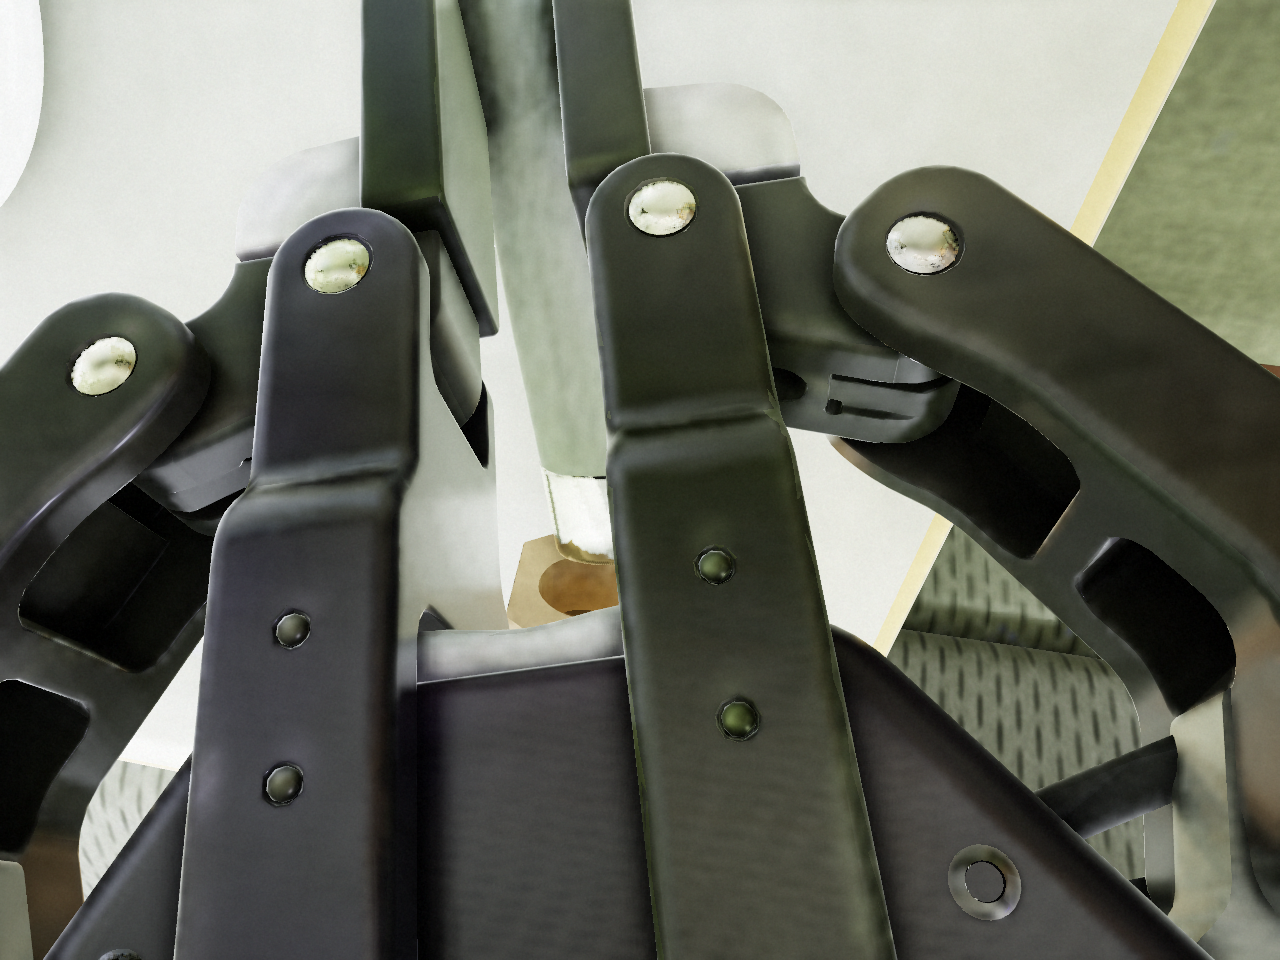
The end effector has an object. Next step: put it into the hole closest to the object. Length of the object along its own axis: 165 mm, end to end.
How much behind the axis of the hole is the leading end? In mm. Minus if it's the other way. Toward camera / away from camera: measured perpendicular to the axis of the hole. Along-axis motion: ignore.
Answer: 4.2

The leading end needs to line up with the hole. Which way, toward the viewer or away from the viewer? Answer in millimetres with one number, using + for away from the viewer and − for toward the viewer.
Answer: -4.2

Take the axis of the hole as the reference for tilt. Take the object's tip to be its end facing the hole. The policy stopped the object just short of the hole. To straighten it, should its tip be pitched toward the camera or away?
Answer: Its tip should be pitched away from the camera.
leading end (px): [609, 549]
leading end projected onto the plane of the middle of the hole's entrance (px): [608, 566]

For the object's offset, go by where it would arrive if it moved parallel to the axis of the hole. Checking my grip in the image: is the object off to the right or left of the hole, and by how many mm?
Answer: Right, 2.0 mm
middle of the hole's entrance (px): [594, 588]
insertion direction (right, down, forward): [-0.05, 0.66, 0.75]

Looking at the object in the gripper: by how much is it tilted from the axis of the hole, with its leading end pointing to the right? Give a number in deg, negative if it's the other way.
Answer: 9.9

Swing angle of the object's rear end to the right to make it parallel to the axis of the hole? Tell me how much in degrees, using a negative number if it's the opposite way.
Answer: 9.9
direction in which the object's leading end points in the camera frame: [0.12, 0.81, 0.57]
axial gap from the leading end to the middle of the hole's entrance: 4.5 mm
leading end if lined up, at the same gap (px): [595, 571]
